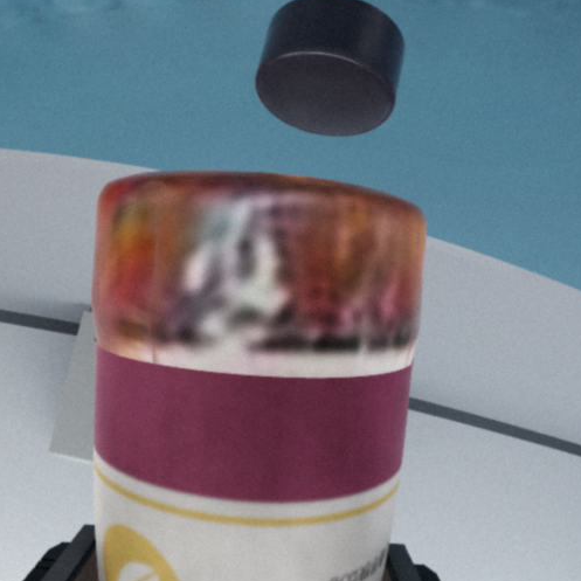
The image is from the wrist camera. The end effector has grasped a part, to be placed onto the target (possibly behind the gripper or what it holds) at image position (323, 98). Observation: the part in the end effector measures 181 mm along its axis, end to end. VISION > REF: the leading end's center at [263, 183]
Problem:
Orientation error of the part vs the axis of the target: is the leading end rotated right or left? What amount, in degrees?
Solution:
left, 8.6 deg

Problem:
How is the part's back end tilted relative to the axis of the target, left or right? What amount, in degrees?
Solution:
right, 8.6 deg

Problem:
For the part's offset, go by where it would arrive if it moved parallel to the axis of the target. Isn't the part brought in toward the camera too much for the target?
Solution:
Yes

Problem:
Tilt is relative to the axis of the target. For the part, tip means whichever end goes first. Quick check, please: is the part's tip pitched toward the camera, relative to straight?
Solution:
Yes

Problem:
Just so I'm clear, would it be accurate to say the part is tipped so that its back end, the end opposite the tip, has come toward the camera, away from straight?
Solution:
No

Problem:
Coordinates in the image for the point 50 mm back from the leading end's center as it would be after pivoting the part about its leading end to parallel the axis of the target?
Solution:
[204, 432]

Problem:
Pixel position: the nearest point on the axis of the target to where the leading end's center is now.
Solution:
[300, 195]

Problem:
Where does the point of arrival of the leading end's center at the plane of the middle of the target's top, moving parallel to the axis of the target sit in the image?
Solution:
[289, 86]
